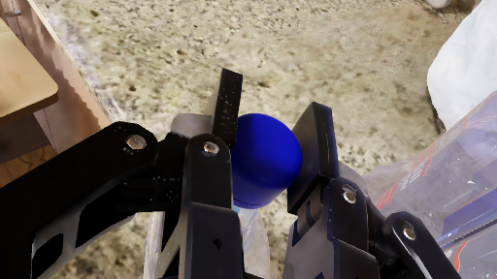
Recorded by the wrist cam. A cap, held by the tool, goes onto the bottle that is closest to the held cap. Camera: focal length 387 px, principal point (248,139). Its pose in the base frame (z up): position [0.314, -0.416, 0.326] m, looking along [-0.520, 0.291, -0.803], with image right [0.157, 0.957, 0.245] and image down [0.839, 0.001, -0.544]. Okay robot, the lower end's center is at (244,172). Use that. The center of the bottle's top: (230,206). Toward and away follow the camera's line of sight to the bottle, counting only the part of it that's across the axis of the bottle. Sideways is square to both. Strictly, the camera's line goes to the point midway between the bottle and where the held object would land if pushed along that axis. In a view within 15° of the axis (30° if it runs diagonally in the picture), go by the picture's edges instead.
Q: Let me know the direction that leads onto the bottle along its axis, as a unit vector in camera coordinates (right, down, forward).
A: [-0.24, 0.54, 0.80]
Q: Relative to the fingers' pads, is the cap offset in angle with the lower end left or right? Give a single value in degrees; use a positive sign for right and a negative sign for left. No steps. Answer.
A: -0.9
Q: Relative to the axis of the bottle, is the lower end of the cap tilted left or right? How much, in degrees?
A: 7.5 degrees left
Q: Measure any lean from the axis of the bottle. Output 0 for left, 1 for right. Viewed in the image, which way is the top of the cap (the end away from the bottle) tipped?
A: 1
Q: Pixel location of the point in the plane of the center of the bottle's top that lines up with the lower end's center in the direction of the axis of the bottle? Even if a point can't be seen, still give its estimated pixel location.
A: (230,201)
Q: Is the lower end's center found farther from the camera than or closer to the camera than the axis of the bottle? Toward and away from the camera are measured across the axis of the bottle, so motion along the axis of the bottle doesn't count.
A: Farther
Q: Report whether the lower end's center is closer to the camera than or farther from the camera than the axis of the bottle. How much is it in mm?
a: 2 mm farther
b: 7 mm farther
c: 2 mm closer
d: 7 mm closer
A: a
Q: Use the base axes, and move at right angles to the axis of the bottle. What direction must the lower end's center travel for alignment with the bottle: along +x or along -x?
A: +x
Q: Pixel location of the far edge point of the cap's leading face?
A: (258,146)
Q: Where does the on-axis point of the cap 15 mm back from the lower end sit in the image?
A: (261,152)
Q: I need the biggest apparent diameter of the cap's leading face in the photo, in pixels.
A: 79
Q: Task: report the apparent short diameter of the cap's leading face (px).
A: 63
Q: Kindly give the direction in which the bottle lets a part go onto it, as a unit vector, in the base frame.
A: [0.00, 0.00, -1.00]
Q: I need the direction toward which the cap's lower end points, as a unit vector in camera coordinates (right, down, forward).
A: [-0.38, 0.53, 0.76]
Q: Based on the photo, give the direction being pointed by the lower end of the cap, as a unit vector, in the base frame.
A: [-0.01, -0.15, -0.99]
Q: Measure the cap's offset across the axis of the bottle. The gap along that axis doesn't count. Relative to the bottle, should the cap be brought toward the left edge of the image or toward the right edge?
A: It should be brought toward the right edge.
